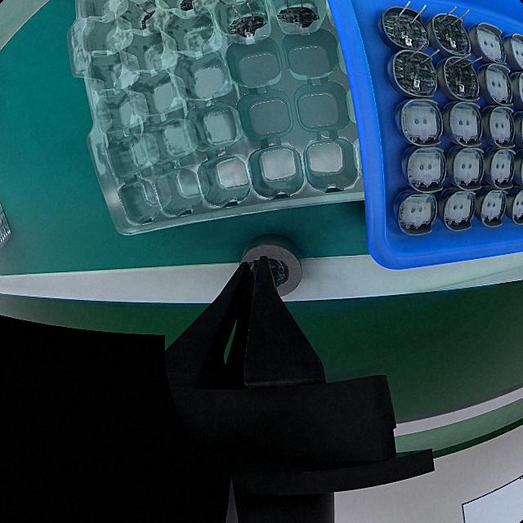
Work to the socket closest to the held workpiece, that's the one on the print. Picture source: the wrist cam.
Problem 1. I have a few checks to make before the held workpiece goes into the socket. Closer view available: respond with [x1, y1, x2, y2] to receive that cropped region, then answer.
[200, 190, 320, 310]
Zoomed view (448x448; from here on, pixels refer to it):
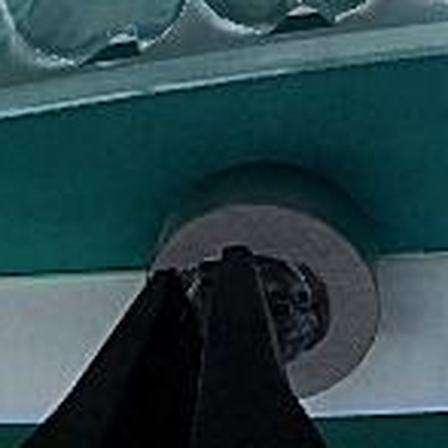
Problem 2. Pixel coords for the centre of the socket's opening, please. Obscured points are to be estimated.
(260, 310)
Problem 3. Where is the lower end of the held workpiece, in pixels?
(237, 315)
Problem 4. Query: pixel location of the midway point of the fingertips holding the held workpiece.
(211, 288)
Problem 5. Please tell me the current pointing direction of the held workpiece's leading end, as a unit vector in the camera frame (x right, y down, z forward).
[0.10, -0.40, 0.91]
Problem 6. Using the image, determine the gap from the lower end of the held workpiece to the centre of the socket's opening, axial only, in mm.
24.9
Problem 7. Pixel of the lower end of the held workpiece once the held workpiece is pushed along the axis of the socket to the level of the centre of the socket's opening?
(253, 239)
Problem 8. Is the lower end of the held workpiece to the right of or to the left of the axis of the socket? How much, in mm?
3.8 mm left
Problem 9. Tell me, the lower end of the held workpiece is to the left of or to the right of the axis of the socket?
Left
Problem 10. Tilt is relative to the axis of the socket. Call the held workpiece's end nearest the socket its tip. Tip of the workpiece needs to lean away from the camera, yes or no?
No
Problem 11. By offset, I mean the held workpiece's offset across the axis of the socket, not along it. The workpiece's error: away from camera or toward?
Toward the camera.
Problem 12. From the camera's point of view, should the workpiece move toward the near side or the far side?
Toward the far side.
